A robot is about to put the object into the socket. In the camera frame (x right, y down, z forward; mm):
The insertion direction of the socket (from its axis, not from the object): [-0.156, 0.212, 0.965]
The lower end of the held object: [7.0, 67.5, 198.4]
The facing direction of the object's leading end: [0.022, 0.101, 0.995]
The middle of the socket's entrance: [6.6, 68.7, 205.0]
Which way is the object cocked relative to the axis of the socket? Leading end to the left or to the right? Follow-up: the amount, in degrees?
10 deg right
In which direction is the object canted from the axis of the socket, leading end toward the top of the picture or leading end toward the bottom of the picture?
up
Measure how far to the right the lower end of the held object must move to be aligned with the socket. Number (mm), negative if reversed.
+0.7
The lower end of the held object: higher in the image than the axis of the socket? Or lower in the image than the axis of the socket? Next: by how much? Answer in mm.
0.3 mm lower
